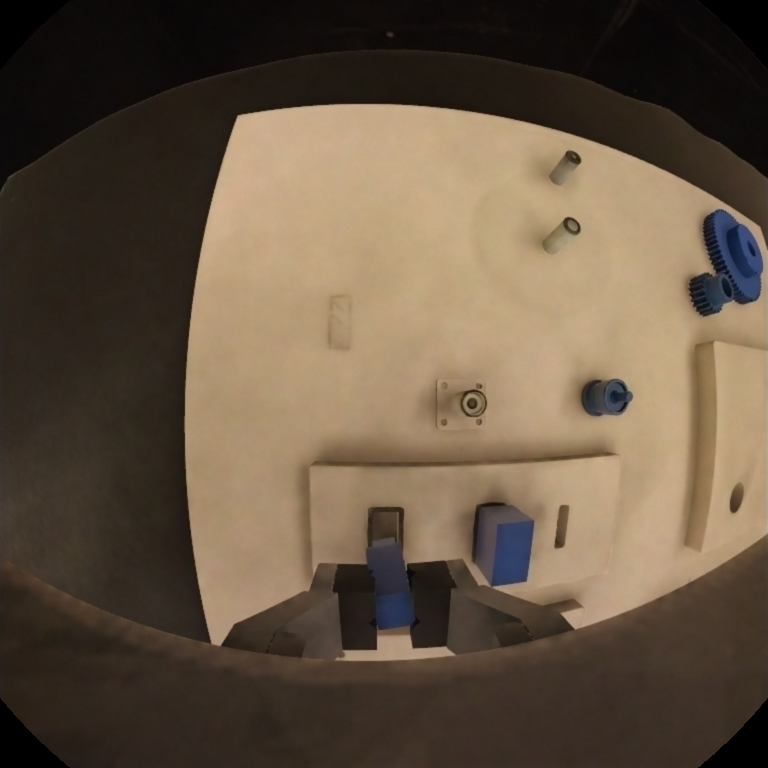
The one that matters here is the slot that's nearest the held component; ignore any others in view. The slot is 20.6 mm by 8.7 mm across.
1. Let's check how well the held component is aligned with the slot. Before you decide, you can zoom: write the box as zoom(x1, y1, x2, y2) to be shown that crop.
zoom(320, 470, 500, 650)
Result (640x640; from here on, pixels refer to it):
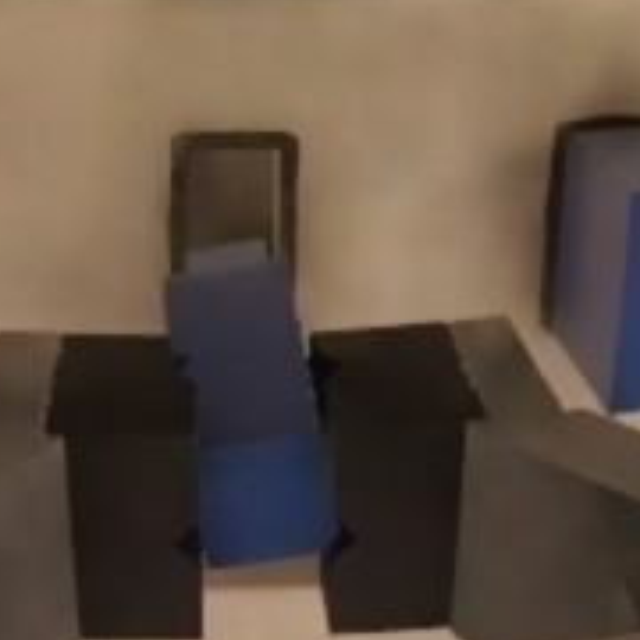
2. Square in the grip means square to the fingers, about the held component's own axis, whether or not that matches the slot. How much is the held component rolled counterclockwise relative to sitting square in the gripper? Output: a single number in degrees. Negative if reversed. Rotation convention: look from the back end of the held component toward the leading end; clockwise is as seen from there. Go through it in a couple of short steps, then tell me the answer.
Across its leading end, its midline runs from (207, 348) to (283, 334)
Square in the fingers, that would run from (206, 342) to (283, 340)
So it's rolled about 10° counterclockwise
Answer: 10
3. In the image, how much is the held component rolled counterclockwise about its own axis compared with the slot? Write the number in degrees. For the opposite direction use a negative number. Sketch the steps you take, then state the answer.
Across its leading end, its midline runs from (207, 348) to (283, 334)
Matched to the slot, that would run from (206, 341) to (283, 340)
So it's rolled about 11° counterclockwise
Answer: 11
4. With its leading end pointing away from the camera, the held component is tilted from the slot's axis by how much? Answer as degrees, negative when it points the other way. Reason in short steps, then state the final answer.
If it were straight, the held component would be seen about 27° from end-on
It's seen about 25° from end-on
Its back end leans 27 - 25 = 2° toward the camera, so its leading end points away from the camera
Answer: 2
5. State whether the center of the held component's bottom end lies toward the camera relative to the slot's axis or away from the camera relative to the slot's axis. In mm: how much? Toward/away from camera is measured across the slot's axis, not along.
away, 3.8 mm
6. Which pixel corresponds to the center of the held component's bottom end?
(245, 341)
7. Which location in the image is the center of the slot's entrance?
(233, 251)
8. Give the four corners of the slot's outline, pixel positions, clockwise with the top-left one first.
(186, 148), (282, 147), (277, 346), (186, 346)
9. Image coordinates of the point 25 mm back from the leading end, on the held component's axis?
(261, 491)
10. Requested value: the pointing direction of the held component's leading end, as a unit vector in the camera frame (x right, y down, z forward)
[-0.03, 0.10, 0.99]
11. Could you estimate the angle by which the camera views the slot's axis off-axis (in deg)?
22°
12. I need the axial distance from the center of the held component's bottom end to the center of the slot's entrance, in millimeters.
11.7 mm
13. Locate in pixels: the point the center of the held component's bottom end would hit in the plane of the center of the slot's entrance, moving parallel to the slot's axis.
(239, 287)
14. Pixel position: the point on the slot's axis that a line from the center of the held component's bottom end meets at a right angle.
(238, 302)
